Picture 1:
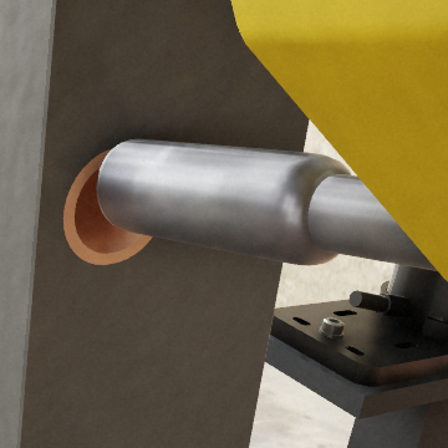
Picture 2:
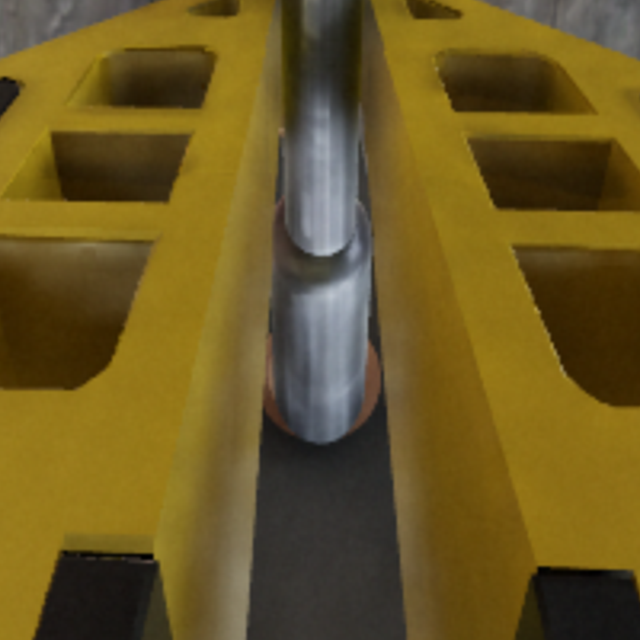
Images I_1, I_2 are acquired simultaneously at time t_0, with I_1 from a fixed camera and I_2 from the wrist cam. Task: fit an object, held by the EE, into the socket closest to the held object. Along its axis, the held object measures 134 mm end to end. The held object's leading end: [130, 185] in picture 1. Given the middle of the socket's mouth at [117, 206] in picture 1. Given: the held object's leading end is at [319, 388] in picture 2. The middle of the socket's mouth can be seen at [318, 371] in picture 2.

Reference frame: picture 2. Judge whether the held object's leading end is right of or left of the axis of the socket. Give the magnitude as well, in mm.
right, 0.2 mm
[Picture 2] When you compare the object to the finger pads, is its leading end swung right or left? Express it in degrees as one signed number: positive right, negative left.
1
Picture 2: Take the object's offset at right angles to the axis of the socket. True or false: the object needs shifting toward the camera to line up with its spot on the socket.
False
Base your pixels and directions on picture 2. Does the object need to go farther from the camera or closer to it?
Farther from the camera, by 4.1 mm.
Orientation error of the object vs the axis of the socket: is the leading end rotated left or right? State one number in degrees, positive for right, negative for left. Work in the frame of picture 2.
1
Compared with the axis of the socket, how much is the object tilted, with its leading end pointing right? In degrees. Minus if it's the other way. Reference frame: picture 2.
1
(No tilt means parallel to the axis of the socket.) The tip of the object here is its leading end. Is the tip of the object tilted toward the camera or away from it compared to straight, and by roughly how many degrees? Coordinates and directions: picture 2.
Away from the camera, 13°
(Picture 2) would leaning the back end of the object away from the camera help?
yes
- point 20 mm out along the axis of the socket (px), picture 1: [201, 251]
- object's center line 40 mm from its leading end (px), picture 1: [340, 212]
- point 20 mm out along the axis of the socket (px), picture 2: [317, 264]
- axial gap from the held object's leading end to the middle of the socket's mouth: 2.2 mm
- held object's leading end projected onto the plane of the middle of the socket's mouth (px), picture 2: [319, 399]
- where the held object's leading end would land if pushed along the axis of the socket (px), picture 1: [121, 180]
